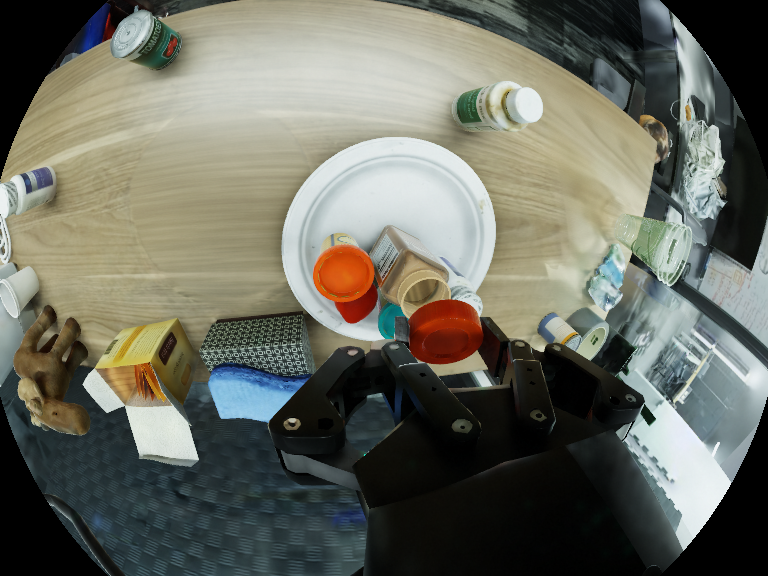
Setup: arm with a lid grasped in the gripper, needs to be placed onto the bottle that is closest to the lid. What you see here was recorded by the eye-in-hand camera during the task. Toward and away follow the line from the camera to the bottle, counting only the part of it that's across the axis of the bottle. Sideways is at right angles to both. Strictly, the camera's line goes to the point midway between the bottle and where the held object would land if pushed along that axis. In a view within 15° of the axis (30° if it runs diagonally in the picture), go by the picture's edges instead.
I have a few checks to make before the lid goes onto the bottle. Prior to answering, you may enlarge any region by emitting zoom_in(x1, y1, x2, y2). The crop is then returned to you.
zoom_in(350, 260, 510, 420)
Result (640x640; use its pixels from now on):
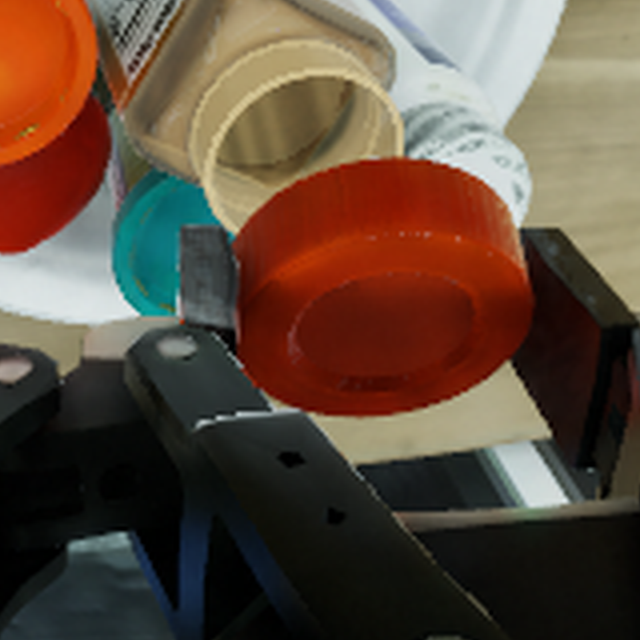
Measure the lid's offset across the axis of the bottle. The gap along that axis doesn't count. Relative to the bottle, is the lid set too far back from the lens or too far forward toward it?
Too far forward toward the lens, 2.2 mm.
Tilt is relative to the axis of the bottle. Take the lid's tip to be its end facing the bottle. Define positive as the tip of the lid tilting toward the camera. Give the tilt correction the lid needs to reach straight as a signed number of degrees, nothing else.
-4
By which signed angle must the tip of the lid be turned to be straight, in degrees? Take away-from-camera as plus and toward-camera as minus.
+4°
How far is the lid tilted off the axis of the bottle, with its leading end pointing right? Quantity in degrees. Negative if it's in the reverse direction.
17
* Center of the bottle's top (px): [307, 162]
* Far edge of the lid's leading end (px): [423, 337]
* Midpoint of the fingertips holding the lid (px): [365, 277]
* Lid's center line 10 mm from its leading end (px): [382, 314]
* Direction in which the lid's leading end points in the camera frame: [0.01, -0.65, 0.76]
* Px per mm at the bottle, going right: 5.7
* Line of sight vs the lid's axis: 50 degrees
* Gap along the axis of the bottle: 32.8 mm
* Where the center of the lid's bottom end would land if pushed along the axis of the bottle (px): [303, 152]
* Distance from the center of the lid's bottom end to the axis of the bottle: 2.3 mm
